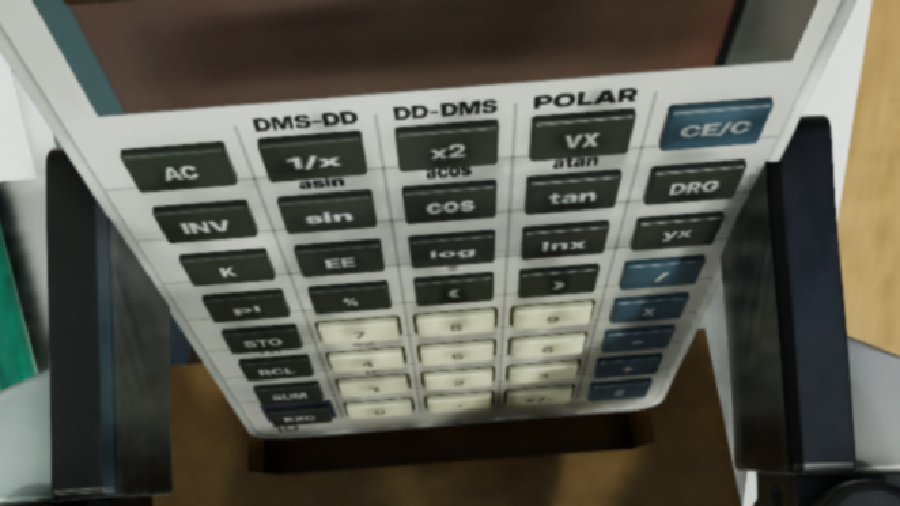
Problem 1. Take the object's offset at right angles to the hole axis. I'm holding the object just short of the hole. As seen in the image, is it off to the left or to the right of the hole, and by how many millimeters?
To the right, 1 mm
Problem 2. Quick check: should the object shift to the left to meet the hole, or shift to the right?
It should shift to the left.
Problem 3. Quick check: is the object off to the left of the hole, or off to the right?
It's off to the right.
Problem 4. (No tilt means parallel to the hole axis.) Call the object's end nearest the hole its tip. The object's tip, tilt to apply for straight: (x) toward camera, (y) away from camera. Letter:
x
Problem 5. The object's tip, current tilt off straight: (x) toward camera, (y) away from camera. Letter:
y
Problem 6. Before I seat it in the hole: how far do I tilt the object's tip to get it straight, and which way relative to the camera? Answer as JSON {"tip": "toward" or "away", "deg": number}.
{"tip": "toward", "deg": 5}
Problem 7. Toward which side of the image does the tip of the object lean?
Right
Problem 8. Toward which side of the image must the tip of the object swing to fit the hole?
Left
